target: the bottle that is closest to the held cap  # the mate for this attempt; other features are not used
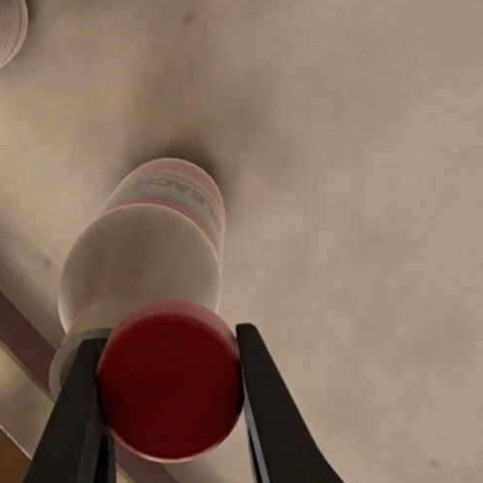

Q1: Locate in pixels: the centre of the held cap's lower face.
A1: (172, 368)
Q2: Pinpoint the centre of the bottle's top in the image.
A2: (104, 382)
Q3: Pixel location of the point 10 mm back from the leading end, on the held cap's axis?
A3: (170, 382)
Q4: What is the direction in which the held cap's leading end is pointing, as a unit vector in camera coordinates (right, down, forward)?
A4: [0.04, 0.00, 1.00]
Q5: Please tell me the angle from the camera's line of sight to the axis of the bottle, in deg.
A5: 26.2°
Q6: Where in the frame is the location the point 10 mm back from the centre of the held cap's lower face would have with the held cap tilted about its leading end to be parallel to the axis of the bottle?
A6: (167, 392)
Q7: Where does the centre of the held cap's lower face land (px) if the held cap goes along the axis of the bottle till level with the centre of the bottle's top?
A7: (174, 358)
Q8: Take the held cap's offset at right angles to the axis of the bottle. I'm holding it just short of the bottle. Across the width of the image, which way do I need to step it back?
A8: To the left.
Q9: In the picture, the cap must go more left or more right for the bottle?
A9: More left
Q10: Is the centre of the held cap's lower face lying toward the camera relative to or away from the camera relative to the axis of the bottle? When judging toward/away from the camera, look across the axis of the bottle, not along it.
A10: toward
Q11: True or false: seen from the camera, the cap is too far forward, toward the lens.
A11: True
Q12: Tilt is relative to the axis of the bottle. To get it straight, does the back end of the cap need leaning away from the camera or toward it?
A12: Away from the camera
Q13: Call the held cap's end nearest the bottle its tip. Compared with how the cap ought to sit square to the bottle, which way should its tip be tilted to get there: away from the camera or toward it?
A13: Toward it
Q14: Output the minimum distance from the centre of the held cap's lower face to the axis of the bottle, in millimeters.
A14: 14 mm
